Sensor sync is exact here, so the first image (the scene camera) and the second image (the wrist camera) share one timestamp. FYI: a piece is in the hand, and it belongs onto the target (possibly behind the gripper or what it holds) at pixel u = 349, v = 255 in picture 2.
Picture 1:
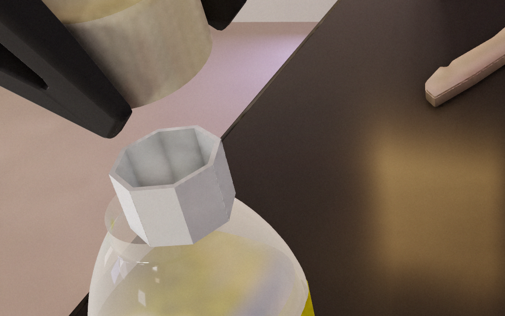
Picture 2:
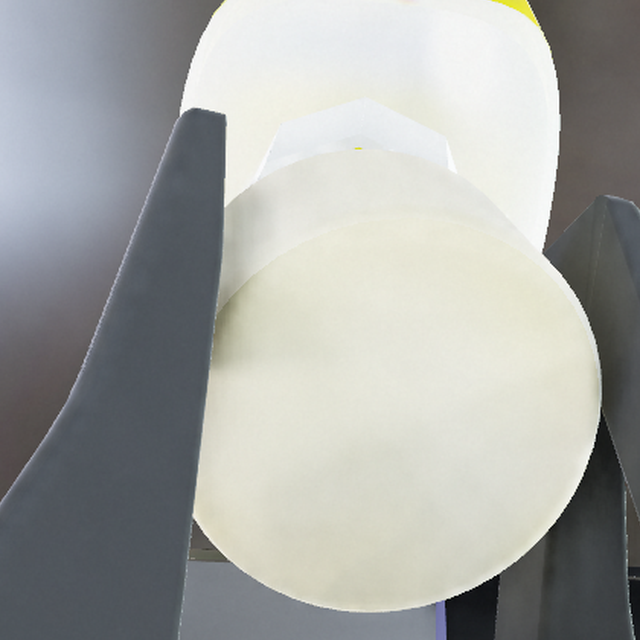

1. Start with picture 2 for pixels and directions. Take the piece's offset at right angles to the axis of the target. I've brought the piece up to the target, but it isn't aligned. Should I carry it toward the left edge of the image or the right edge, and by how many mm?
The left edge, 2 mm

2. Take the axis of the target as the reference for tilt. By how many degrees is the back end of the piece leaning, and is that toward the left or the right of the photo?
10.2°, toward the right.

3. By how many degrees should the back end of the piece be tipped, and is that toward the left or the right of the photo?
10.2°, toward the left.

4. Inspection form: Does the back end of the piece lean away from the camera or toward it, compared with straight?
The back end leans 4.5° toward the camera.

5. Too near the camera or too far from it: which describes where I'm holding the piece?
Too near the camera.

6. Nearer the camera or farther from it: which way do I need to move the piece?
Farther from it.
